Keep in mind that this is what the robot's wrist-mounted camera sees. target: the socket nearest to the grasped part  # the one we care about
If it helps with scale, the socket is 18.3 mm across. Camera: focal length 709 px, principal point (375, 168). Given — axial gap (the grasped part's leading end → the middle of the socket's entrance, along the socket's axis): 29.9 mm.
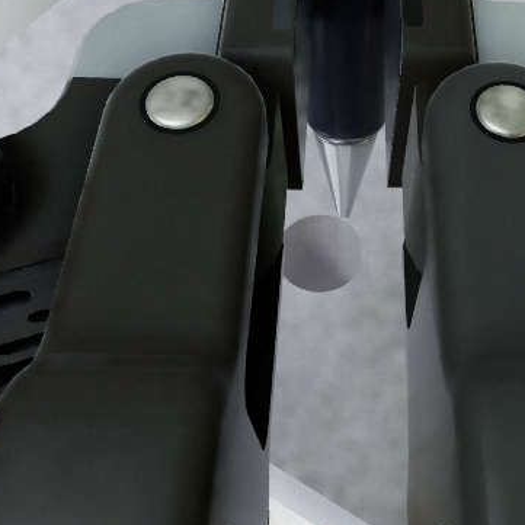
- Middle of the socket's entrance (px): (319, 252)
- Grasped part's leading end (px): (343, 216)
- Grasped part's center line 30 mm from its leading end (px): (347, 60)
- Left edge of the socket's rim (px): (275, 254)
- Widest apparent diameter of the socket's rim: 88 px
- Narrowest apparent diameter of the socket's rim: 77 px
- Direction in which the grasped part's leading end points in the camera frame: [-0.04, 0.77, 0.63]
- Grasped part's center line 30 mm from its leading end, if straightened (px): (343, 100)
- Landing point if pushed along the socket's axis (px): (343, 292)
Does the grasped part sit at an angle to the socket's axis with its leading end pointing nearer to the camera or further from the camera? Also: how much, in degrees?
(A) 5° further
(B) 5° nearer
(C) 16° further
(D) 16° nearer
D
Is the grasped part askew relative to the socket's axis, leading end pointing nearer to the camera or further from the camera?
Nearer
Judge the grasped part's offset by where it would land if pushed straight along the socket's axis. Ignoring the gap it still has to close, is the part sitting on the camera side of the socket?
Yes
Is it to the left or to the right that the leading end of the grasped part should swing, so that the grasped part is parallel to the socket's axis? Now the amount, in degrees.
Right, 2°
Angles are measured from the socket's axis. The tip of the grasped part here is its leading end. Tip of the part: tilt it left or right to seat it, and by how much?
Right by 2°
